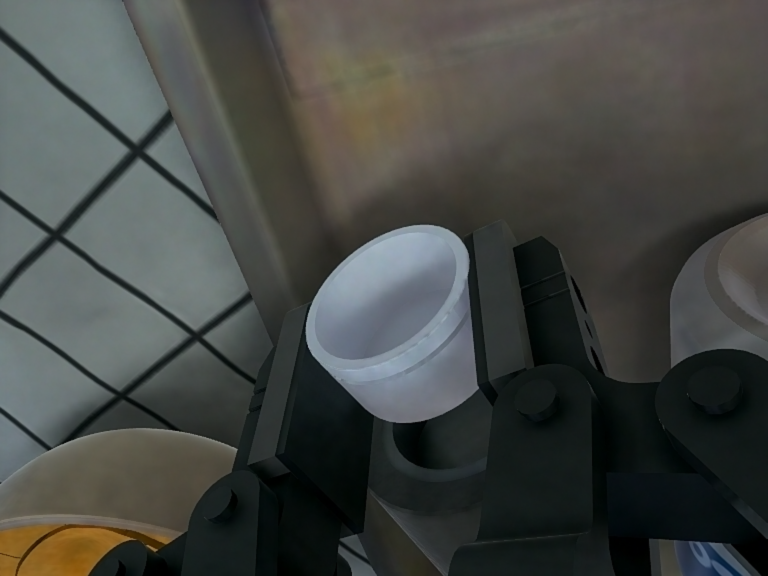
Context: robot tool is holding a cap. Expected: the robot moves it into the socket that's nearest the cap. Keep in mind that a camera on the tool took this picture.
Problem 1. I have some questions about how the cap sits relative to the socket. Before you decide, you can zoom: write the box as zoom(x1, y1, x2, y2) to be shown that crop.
zoom(330, 150, 660, 480)
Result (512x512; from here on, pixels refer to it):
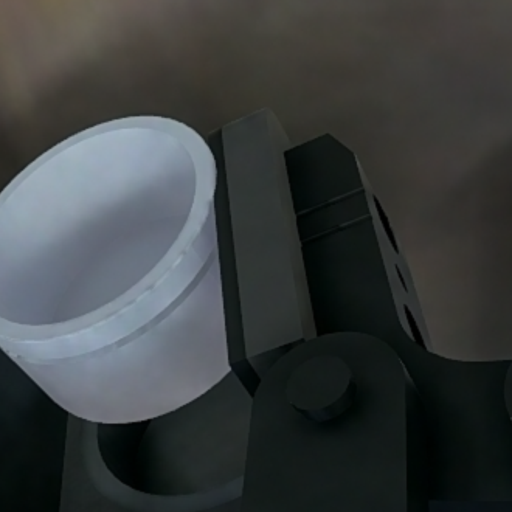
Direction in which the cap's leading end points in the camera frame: [0.50, 0.63, 0.59]
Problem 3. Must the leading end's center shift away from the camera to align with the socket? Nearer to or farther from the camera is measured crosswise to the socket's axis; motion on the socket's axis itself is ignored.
Yes
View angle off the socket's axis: 49.7°
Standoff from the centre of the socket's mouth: 17 mm
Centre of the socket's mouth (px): (207, 388)
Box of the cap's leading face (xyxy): [41, 210, 277, 428]
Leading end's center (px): (154, 312)
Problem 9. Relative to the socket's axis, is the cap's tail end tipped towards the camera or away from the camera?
Towards
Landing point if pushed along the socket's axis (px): (218, 404)
